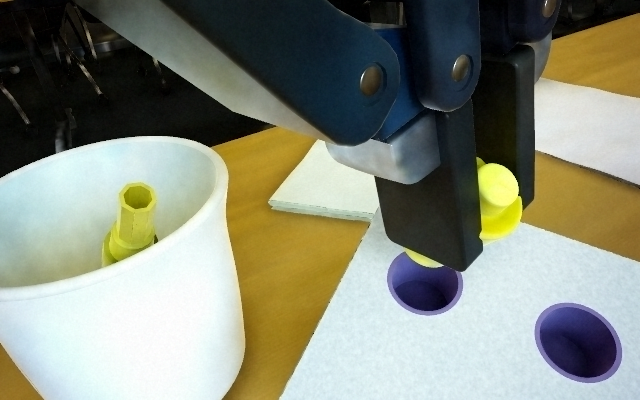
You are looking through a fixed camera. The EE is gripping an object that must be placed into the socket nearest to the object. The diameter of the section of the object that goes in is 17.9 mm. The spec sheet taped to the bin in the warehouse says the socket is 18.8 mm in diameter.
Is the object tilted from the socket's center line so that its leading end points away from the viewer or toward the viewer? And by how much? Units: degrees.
Away, 5°
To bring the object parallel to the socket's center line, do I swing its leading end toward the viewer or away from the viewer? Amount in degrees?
Toward, 5°
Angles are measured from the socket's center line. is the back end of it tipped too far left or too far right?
right
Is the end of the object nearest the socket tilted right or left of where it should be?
left
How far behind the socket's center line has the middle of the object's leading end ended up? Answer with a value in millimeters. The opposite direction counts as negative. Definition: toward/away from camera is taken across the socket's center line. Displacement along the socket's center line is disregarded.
0.7
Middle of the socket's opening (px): (424, 280)
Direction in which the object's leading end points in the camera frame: [-0.24, 0.40, 0.88]
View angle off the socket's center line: 27°
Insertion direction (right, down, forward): [0.06, 0.58, 0.81]
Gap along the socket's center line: 21.8 mm
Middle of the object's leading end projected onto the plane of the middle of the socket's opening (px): (419, 276)
